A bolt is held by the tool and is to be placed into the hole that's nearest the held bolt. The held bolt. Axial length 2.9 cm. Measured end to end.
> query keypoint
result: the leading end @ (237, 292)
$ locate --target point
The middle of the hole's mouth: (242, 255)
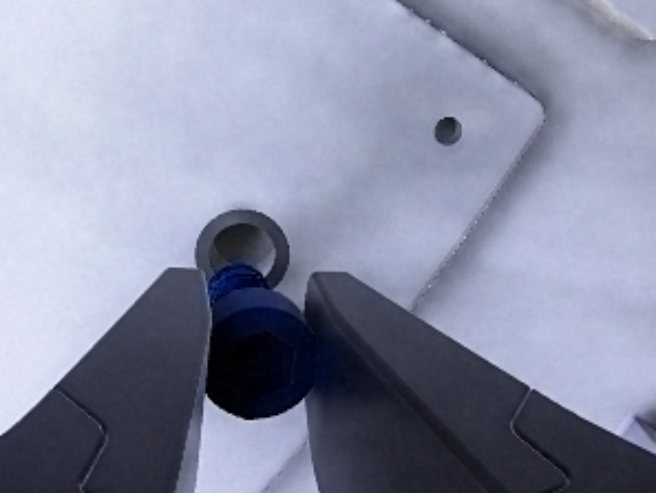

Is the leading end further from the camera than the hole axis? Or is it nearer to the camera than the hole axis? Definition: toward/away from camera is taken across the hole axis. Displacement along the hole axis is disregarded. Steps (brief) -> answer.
Leading end at (237, 292), hole at (242, 255)
Gap along the axis ≈ 5.1 mm
Pushed straight in, it lands at (238, 281)
Its miss has a component of 26.5 px further from the camera
Scale that way ≈ 7.1 px/mm
Offset = 26.5 / 7.1 = 3.7 mm
Final answer: Further
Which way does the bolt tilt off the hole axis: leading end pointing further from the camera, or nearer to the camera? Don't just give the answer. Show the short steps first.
Leading end at (237, 292)
20 mm back along its center line: (251, 339)
If it were straight, that would be at (230, 345)
The difference has a component of 7.9 px nearer to the camera
At about 8.39 px/mm, that's 7.9 / 8.39 = 0.9 mm
Its tail end leans asin(0.9 / 20) = 3° that way, so its leading end points further from the camera
Final answer: Further
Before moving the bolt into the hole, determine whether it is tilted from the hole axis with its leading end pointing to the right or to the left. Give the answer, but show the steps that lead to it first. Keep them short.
Leading end at (237, 292)
20 mm back along its center line: (251, 339)
If it were straight, that would be at (230, 345)
The difference has a component of 20.4 px to the right
At about 9.1 px/mm, that's 20.4 / 9.1 = 2.2 mm
Its tail end leans asin(2.2 / 20) = 6° that way, so its leading end points to the left
Final answer: Left
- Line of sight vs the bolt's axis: 16°
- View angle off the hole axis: 15°
